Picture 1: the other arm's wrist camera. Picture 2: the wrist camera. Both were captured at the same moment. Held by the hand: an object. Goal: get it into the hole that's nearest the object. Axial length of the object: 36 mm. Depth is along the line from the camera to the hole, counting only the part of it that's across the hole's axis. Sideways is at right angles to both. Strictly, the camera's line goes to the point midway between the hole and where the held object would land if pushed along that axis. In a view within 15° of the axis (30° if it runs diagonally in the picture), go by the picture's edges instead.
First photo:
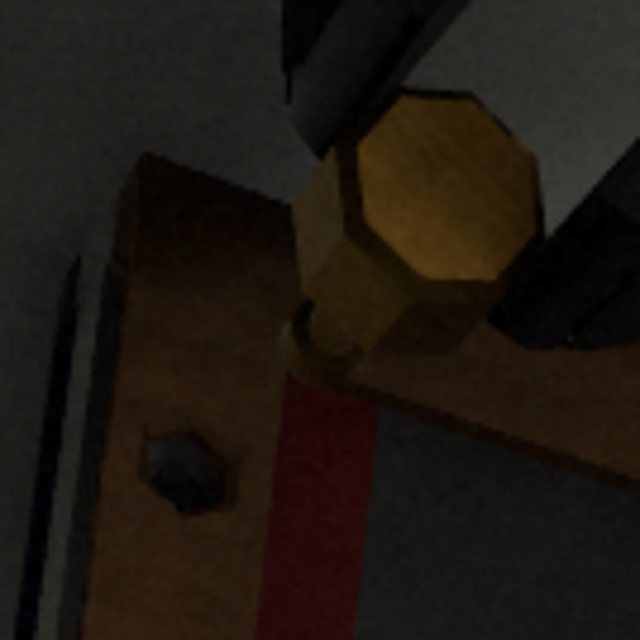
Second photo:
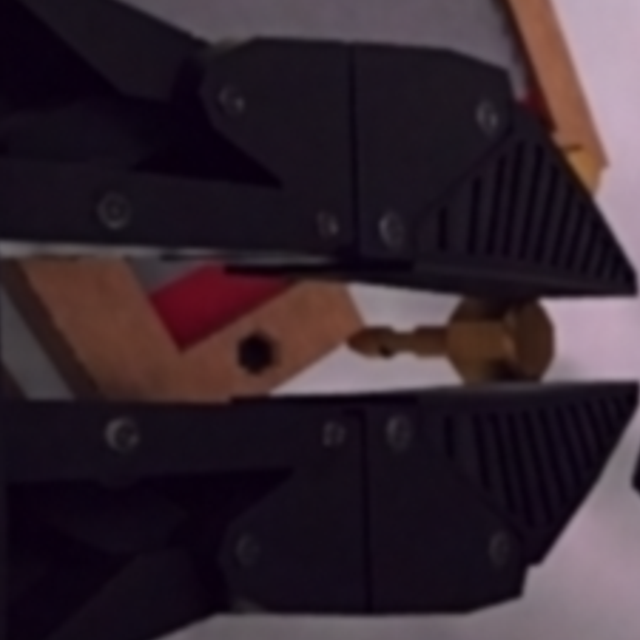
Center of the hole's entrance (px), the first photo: [189, 465]

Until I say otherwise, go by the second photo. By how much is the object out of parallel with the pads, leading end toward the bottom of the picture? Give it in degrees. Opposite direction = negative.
0.1
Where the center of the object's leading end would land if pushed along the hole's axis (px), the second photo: [257, 344]
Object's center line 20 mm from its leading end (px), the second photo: [450, 341]
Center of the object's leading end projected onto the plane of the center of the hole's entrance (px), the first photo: [209, 478]
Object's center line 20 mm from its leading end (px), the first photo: [376, 276]
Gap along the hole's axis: 2.23 cm
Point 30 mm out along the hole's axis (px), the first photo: [315, 308]
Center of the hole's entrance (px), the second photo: [259, 355]
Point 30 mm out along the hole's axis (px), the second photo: [385, 353]
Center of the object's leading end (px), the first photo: [302, 367]
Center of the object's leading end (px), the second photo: [350, 343]

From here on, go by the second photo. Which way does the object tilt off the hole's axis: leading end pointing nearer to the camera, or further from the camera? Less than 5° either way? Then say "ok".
Nearer

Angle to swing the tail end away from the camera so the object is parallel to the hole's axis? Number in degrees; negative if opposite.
-8.3

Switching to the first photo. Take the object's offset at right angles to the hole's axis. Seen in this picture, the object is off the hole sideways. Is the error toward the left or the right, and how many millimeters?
Toward the right, 2.0 mm

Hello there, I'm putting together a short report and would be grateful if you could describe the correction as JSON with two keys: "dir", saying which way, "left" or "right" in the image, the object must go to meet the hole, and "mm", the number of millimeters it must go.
{"dir": "left", "mm": 2.0}
